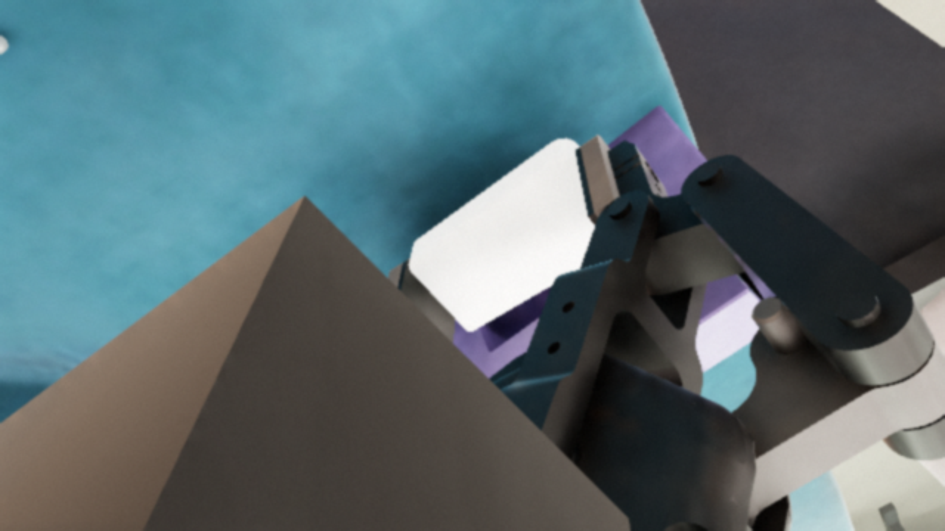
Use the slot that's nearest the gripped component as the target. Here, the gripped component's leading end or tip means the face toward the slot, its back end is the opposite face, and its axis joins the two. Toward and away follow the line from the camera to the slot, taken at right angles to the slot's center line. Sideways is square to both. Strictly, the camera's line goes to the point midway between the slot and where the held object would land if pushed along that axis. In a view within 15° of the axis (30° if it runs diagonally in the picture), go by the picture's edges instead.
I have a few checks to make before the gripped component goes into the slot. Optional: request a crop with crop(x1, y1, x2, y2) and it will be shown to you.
crop(380, 130, 740, 490)
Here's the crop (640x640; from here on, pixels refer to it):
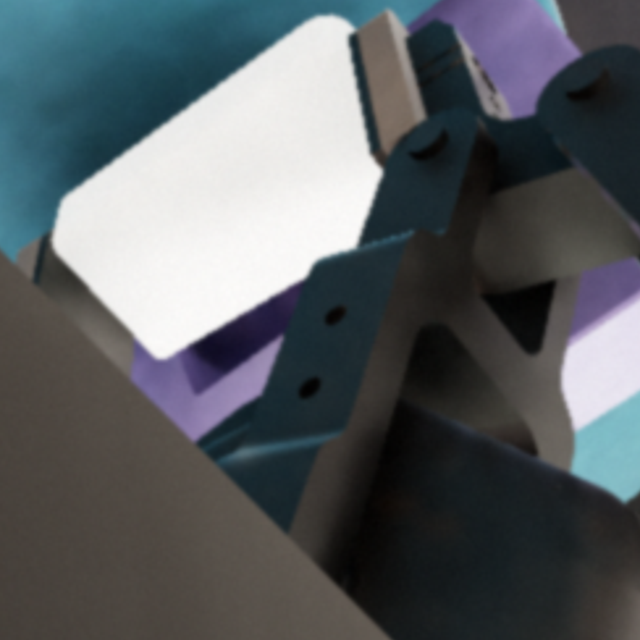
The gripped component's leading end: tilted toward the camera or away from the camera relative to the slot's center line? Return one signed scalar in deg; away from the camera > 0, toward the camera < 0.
-21
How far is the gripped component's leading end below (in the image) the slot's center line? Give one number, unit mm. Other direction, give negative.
0.5
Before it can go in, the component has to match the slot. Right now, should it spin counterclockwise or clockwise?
counterclockwise
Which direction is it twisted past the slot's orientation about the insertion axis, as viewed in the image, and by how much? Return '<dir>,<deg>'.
clockwise,7
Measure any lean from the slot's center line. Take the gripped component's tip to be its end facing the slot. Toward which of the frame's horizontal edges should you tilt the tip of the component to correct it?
Toward the top edge
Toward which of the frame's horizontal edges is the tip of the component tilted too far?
Toward the bottom edge
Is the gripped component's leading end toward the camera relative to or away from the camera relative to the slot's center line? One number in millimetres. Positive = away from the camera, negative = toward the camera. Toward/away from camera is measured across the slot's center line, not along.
-0.4
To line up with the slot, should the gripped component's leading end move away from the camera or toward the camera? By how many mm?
0.4 mm away
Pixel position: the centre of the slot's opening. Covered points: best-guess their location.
(316, 270)
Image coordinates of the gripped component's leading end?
(299, 261)
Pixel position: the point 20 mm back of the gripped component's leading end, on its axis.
(225, 173)
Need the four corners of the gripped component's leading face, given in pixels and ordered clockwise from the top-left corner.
(163, 320), (447, 152), (457, 191), (159, 364)
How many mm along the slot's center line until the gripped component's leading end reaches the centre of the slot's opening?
5.3 mm
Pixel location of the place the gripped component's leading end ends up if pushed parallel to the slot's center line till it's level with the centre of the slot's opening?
(316, 274)
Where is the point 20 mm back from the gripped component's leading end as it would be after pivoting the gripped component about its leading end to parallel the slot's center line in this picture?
(231, 207)
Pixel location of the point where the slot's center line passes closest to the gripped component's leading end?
(299, 257)
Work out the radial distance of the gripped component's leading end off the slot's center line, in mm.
0.6
